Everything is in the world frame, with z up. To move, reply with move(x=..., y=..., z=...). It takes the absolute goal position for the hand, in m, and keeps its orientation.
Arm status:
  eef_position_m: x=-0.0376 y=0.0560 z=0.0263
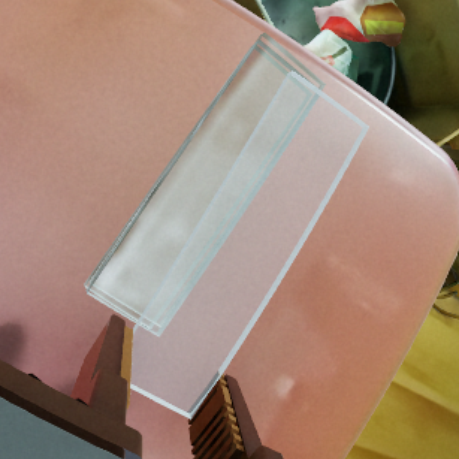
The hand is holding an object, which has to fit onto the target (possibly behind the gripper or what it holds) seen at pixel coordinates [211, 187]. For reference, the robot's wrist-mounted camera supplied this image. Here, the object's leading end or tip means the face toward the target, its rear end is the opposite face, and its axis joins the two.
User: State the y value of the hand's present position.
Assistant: 0.0560 m
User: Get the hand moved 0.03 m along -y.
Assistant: move(x=-0.0376, y=0.0260, z=0.0263)
